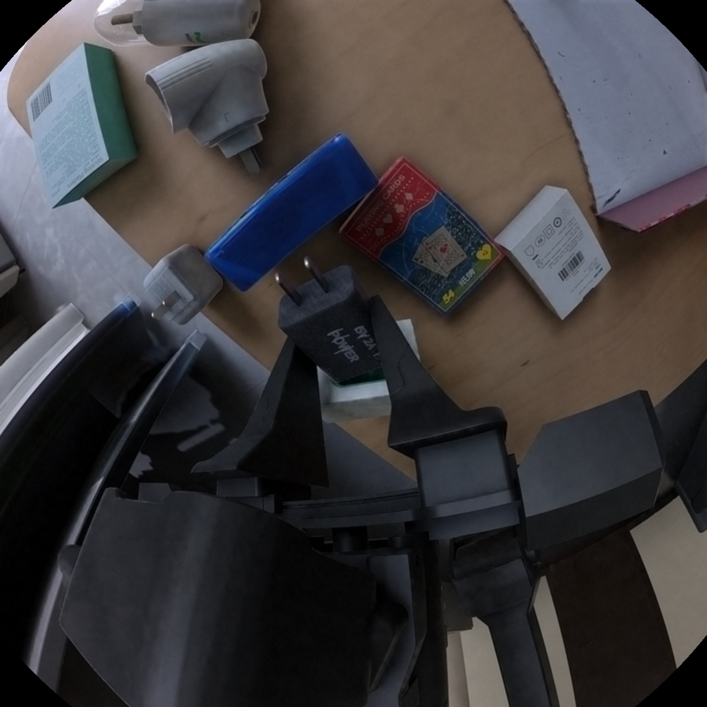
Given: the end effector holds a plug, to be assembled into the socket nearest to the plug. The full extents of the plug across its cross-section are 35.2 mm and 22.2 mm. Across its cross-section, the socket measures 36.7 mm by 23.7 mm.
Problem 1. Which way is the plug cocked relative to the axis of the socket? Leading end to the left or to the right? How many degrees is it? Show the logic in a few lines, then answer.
Leading end at (362, 356)
50 mm back along its center line: (307, 286)
If it were straight, that would be at (342, 296)
The difference has a component of 32.5 px to the left
At about 2.7 px/mm, that's 32.5 / 2.7 = 12.0 mm
Its rear end leans asin(12.0 / 50) = 14° that way, so its leading end points to the right
Final answer: Right, 14 degrees

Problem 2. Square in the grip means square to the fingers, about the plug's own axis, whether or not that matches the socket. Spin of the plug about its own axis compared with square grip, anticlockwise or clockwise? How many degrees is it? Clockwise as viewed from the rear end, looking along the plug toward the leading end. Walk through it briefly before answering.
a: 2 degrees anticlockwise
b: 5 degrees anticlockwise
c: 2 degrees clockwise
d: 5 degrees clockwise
Across its leading end, its midline runs from (330, 368) to (395, 343)
Square in the fingers, that would run from (330, 366) to (395, 346)
So it's rolled about 5° anticlockwise
Final answer: b

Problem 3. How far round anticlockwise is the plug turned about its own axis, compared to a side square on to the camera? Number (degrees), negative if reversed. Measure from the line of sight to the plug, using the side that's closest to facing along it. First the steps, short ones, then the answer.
Across its leading end, its midline runs from (330, 368) to (395, 343)
Square to the camera, that would run from (334, 378) to (389, 334)
So it's rolled about 23° clockwise
Final answer: -23

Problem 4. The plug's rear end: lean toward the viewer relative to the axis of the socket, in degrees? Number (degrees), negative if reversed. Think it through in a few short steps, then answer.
Leading end at (362, 356)
50 mm back along its center line: (307, 286)
If it were straight, that would be at (342, 296)
The difference has a component of 24.7 px away from the viewer
At about 2.06 px/mm, that's 24.7 / 2.06 = 12.0 mm
Its rear end leans asin(12.0 / 50) = 14° that way, so its leading end points toward the viewer
Final answer: -14

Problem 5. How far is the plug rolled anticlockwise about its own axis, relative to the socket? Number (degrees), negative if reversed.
4

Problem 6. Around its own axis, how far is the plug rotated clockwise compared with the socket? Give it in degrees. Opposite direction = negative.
-4

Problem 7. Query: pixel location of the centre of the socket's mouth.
(366, 360)

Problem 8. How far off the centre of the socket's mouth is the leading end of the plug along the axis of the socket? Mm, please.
7.2 mm

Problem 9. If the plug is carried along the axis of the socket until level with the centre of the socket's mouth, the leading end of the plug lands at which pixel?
(363, 362)

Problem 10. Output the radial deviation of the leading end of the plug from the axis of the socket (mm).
1.8 mm

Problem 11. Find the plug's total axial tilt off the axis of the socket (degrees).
20 degrees
